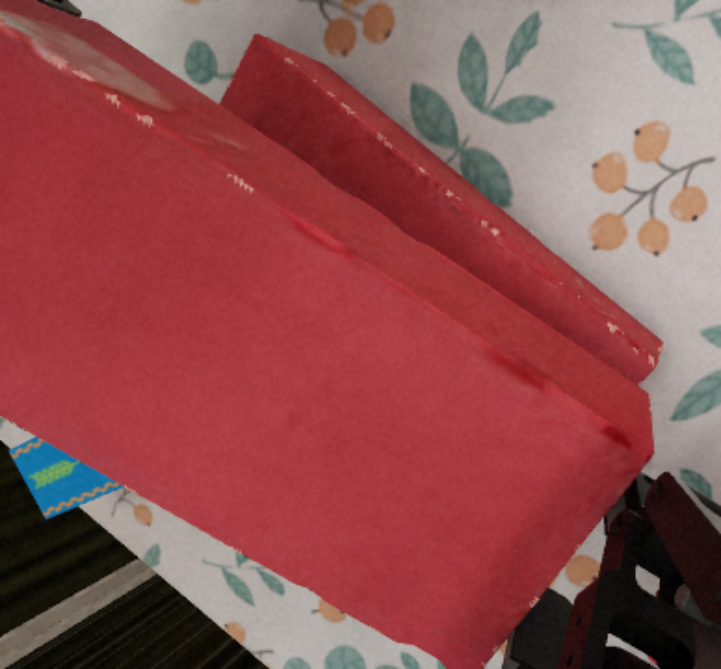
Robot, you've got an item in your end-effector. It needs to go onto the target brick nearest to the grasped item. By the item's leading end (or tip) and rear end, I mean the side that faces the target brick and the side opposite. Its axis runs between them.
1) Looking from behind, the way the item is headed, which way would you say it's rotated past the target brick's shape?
Counterclockwise.
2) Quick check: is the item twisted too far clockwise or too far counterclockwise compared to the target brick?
counterclockwise
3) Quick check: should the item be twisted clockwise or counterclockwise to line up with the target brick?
clockwise
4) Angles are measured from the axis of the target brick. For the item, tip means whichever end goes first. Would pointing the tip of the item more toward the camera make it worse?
No
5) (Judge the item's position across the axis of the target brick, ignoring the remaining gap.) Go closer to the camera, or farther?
Closer.
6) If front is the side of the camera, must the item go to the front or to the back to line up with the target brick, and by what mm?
To the front, 3.7 mm.
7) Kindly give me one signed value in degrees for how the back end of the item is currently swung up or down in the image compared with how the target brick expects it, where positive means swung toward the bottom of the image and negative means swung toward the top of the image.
+7°
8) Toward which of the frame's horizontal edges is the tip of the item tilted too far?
Toward the top edge
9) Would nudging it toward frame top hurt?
No
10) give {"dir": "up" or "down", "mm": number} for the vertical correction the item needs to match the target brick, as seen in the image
{"dir": "up", "mm": 14.0}
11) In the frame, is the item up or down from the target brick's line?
It's down from the line in the frame.
